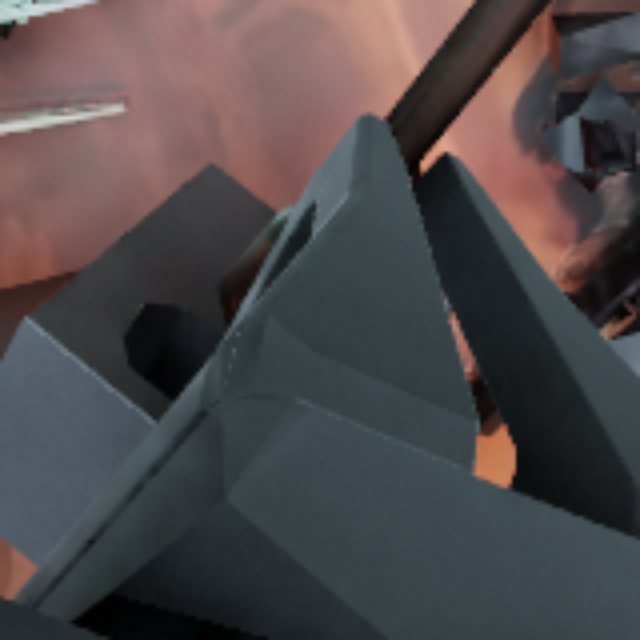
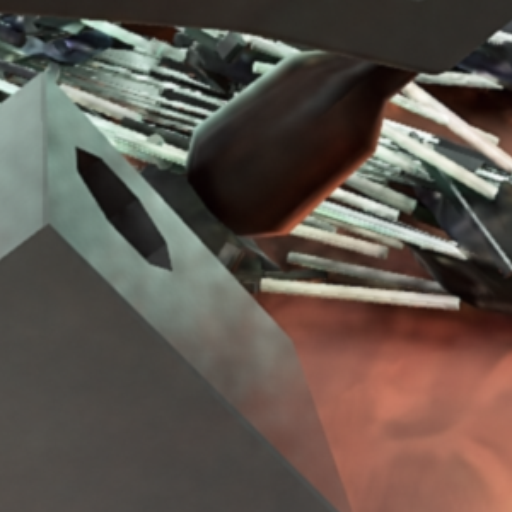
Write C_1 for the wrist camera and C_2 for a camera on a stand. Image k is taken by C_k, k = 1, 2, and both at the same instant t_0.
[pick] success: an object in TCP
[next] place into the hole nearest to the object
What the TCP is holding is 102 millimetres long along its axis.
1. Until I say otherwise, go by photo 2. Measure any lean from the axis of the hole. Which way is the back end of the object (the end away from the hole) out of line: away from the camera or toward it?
Toward it
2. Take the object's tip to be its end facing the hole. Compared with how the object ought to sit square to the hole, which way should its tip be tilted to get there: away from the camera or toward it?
Toward it
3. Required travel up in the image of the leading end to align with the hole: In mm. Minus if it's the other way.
6.4
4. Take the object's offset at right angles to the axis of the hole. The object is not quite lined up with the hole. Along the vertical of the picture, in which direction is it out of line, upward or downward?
Downward
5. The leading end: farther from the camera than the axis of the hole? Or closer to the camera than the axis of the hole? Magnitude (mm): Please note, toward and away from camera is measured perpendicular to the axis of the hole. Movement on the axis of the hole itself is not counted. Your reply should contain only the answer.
Closer, 4.8 mm
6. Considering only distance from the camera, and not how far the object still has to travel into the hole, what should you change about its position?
Move it farther from the camera
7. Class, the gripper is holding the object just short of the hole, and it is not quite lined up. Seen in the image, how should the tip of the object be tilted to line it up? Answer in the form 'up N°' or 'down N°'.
up 4.0°
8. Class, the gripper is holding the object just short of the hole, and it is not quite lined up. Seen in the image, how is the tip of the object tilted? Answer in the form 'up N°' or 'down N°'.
down 4.0°
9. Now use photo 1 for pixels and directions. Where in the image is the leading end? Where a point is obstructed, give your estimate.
(258, 323)
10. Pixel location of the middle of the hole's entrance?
(180, 352)
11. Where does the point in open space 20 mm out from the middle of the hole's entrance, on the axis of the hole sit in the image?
(235, 270)
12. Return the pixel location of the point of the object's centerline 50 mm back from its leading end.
(428, 108)
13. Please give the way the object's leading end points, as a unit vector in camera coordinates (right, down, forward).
[-0.49, 0.65, 0.58]
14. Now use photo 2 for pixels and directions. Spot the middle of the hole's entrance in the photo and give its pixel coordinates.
(124, 209)
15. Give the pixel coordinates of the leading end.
(217, 202)
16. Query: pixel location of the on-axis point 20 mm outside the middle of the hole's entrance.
(245, 119)
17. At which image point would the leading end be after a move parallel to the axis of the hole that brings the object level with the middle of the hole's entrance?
(147, 253)
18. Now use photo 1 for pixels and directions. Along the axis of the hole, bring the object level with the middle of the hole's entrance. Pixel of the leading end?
(226, 367)
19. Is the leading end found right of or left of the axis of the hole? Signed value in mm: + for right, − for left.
7.3
